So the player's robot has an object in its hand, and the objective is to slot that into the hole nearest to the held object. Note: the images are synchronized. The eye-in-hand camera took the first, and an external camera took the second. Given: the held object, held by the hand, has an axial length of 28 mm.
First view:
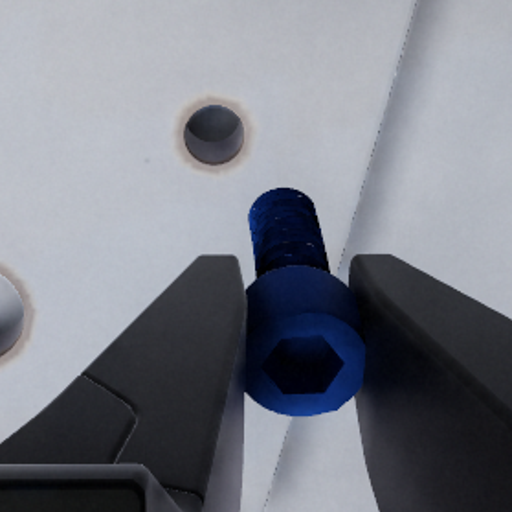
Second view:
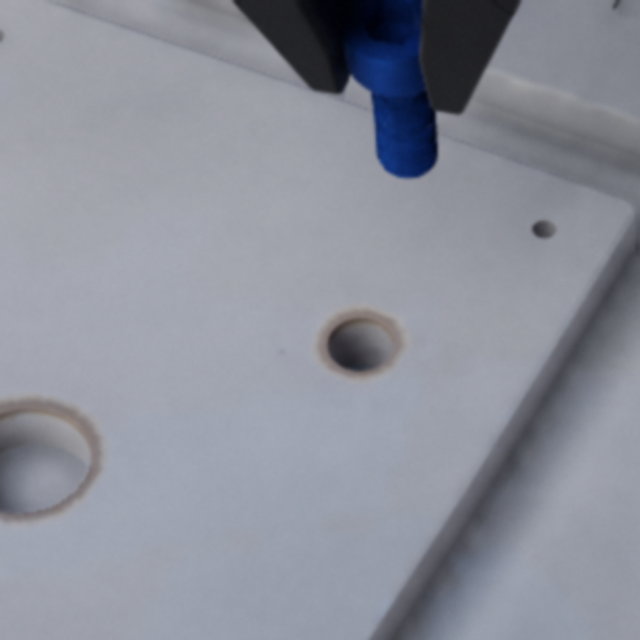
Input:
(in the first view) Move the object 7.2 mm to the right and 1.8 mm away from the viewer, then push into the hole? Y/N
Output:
No. That move goes the wrong way. Swing the object's back end 2 deg to the right and 6 deg toward the viewer, pivoting on its leading end. Move the object 7.2 mm to the left and 1.8 mm away from the viewer. Then push it straight in.
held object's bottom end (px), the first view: (282, 214)
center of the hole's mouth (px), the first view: (213, 135)
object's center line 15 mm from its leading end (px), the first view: (292, 286)
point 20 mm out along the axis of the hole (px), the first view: (218, 185)
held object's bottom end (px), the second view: (407, 154)
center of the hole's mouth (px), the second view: (360, 343)
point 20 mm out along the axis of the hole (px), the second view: (355, 247)
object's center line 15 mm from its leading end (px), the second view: (399, 83)
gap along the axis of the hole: 36.8 mm
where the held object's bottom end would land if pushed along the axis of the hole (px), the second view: (413, 336)
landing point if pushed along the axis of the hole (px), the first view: (259, 116)
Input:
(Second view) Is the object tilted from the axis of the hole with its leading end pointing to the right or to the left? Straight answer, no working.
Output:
right
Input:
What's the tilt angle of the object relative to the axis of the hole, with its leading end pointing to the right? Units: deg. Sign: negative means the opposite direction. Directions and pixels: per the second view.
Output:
3
